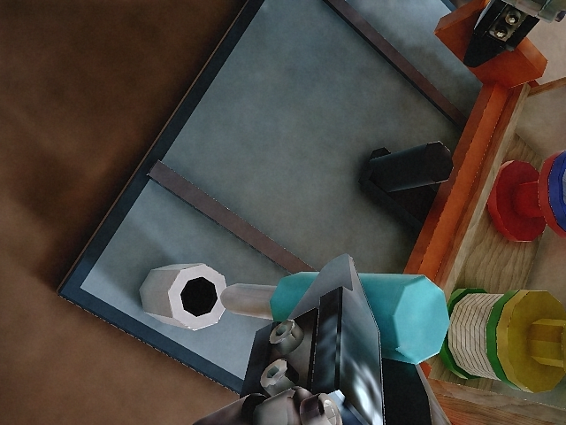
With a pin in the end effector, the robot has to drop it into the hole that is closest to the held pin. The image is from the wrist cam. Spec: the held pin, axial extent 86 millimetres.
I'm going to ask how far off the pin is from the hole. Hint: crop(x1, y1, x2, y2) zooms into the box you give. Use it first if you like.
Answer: crop(160, 190, 310, 340)
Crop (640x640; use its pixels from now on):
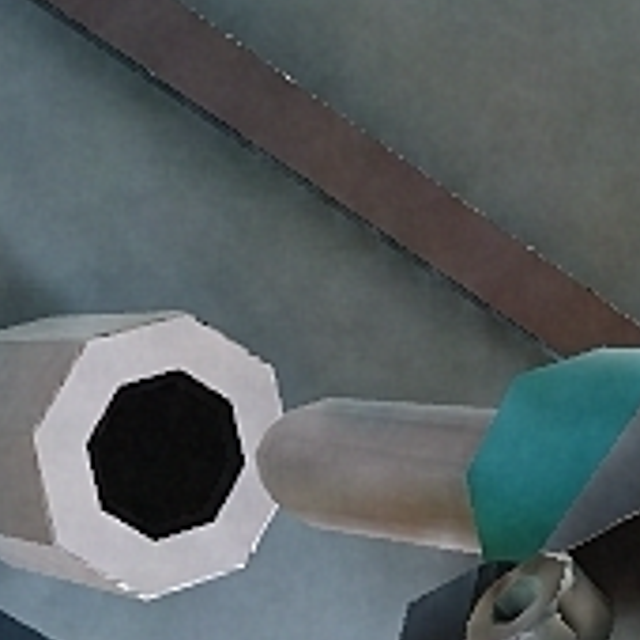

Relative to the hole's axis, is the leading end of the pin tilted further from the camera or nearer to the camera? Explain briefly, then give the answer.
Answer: If it were straight, the pin would be seen about 24° from end-on
It's seen about 28° from end-on
Its back end leans 28 - 24 = 4° further from the camera, so its leading end points nearer to the camera
Answer: nearer

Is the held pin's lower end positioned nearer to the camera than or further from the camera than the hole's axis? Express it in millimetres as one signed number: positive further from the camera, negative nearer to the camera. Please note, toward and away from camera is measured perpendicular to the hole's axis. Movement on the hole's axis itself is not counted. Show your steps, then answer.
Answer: Leading end at (283, 457), hole at (167, 454)
Gap along the axis ≈ 15.3 mm
Pushed straight in, it lands at (210, 451)
Its miss has a component of 42.6 px further from the camera
Scale that way ≈ 11.23 px/mm
Offset = 42.6 / 11.23 = 3.8 mm
Answer: 3.8

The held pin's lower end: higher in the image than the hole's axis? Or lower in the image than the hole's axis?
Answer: higher

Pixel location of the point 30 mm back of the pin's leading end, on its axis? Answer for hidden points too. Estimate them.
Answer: (492, 481)

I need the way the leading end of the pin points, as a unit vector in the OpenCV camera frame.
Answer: [-0.55, 0.07, 0.83]

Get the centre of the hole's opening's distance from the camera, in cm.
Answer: 20.2 cm
